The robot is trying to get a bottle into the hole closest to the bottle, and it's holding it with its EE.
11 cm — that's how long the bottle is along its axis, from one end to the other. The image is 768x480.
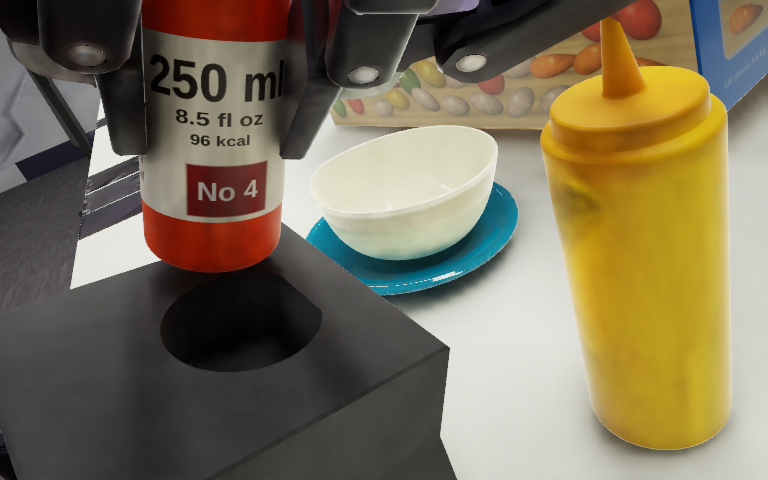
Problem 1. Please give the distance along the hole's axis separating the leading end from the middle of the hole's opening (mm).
6.2 mm
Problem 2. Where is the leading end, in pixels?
(214,244)
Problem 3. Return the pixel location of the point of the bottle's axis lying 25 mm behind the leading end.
(213,150)
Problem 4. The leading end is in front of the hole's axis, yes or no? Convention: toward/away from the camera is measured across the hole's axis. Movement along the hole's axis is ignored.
No
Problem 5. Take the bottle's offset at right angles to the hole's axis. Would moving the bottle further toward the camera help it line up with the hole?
Yes
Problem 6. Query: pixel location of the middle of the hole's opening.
(243,316)
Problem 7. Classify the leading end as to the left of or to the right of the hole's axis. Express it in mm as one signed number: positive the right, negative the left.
-4.7
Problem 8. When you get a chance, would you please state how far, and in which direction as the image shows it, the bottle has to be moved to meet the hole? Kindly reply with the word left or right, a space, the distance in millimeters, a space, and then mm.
right 4.7 mm
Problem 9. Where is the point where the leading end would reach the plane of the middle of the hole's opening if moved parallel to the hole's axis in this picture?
(216,264)
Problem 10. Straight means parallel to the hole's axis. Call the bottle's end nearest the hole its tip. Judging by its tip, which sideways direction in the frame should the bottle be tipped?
Right
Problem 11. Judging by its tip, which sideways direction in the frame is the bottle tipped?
Left
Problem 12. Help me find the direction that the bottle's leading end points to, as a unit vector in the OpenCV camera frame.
[-0.13, 0.87, 0.47]
